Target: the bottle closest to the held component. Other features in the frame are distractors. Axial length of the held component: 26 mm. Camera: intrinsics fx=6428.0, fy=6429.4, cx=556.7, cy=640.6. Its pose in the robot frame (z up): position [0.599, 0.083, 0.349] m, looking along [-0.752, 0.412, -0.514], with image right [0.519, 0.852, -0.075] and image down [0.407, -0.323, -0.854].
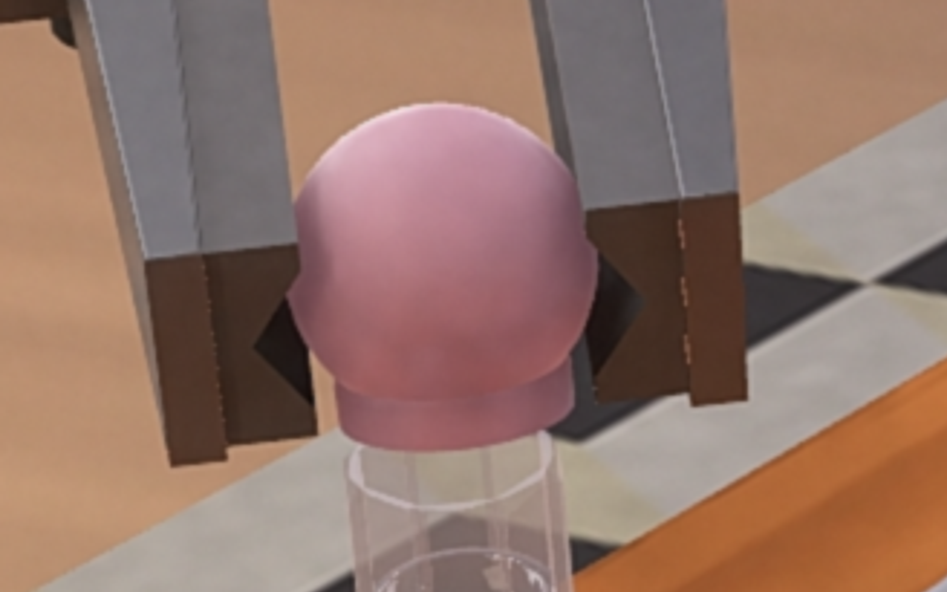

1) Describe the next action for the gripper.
Tilt the held component's back end 10° toward the camera, pivoting on its leading end. Move the held component 0.8 mm left. Then guide it straight on.
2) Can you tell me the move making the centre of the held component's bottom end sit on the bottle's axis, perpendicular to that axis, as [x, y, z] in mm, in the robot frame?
[-0.3, -0.7, 0.0]
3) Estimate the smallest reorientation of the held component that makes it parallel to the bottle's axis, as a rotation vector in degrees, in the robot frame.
[4, 9, 0]
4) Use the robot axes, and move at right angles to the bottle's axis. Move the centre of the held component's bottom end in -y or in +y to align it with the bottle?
-y
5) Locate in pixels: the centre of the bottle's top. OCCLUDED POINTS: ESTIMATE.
(451, 458)
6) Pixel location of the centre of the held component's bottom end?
(456, 413)
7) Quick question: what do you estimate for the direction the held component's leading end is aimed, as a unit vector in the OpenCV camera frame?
[0.10, 0.93, 0.36]
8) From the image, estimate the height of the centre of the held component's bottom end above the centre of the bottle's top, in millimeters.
4.0 mm
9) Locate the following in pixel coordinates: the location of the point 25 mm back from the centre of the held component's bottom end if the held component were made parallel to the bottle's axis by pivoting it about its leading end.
(430, 138)
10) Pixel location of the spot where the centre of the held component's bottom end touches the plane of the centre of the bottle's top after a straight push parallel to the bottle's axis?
(461, 457)
